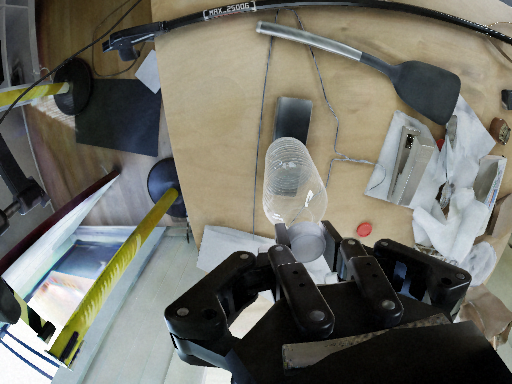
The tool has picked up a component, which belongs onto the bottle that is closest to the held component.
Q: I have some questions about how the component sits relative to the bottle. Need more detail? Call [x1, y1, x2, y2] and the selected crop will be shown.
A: [250, 190, 350, 290]
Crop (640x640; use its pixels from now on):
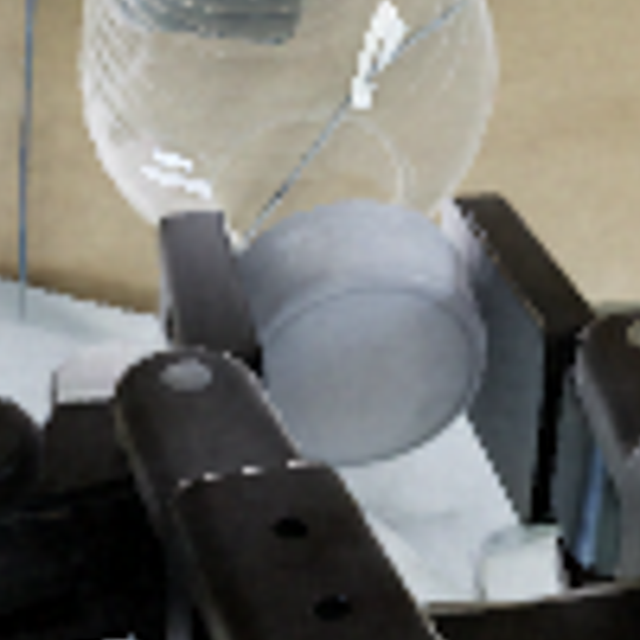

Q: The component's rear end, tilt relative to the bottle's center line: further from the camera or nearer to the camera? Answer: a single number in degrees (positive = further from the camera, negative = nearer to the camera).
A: 2.0

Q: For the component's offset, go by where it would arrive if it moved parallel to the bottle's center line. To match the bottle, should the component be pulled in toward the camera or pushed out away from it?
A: Pushed out

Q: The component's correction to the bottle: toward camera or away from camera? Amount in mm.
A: Away from camera, 7 mm.

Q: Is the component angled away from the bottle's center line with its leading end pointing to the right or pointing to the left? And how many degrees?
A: 4.0° left
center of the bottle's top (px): [310, 207]
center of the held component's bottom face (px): [341, 308]
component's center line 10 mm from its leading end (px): [358, 367]
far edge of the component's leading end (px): [355, 403]
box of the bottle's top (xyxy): [204, 114, 416, 294]
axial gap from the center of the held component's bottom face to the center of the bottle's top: 32 mm
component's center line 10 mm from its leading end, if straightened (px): [351, 366]
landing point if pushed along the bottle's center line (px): [315, 157]
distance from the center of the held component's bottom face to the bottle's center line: 7 mm
